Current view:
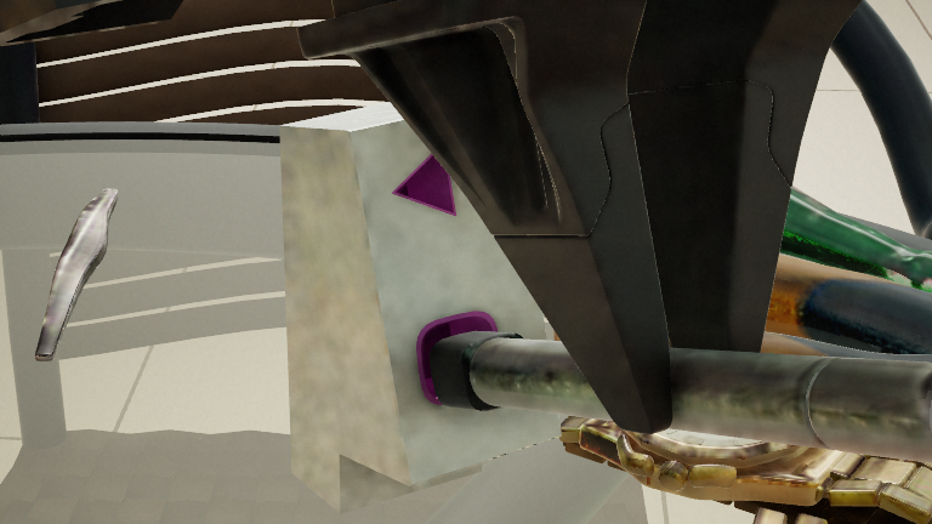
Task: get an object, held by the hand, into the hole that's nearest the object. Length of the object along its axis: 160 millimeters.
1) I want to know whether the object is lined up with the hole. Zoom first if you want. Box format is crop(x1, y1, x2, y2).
crop(390, 220, 670, 500)
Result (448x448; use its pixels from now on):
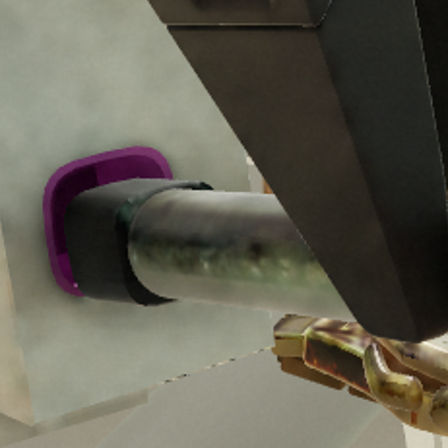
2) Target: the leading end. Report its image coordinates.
(116,238)
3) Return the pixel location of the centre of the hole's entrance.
(112,221)
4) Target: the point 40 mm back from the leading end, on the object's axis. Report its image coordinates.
(291,254)
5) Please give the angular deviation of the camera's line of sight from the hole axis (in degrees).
30°
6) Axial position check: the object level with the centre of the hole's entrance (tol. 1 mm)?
Yes
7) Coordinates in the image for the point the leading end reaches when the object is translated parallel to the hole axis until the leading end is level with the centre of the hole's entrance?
(113,237)
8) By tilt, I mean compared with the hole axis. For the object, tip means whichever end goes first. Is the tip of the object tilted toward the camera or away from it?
away
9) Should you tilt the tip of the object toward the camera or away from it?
toward
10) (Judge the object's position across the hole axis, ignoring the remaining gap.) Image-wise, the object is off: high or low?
Low
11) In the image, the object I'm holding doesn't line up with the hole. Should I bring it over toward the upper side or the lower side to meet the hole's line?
upper
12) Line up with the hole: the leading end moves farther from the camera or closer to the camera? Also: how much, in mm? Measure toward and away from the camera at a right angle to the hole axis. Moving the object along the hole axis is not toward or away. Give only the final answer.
Closer, 0.8 mm
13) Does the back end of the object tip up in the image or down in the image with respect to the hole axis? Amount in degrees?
Up, 6°
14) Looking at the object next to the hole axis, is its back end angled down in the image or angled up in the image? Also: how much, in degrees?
Up, 6°
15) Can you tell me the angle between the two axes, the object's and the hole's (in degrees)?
6°
